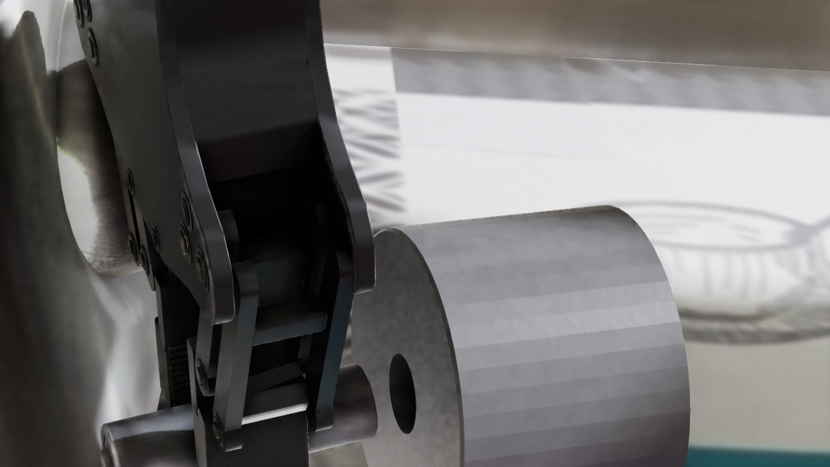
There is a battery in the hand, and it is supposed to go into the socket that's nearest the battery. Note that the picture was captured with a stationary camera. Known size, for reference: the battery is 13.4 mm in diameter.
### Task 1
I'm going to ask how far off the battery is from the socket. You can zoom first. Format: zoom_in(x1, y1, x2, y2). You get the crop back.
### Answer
zoom_in(140, 47, 560, 467)
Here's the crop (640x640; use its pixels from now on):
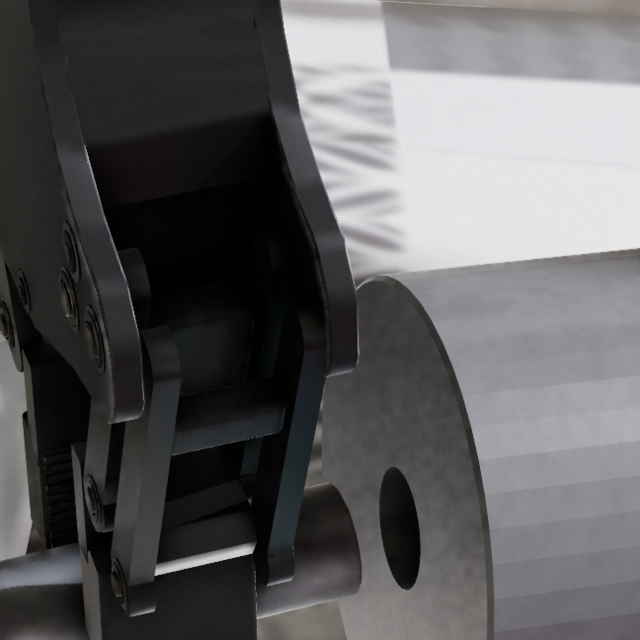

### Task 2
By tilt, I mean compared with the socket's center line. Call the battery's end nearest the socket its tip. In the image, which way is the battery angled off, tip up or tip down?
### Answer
Tip up

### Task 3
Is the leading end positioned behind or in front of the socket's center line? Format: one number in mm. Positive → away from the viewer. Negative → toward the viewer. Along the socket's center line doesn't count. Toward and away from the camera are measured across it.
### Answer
-0.3

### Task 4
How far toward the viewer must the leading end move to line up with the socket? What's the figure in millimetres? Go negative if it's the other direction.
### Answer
-0.3

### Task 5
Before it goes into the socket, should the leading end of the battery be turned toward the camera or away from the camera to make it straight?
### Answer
away

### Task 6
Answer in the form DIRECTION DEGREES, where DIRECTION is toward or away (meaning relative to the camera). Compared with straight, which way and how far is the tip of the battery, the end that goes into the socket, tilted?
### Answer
toward 3
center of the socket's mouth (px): [399, 528]
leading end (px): [344, 537]
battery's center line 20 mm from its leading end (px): [180, 577]
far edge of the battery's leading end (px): [330, 538]
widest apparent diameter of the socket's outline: 124 px
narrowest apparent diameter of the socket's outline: 38 px
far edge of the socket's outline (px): [380, 530]
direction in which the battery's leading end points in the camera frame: [0.94, -0.21, 0.28]
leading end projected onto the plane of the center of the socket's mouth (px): [400, 530]
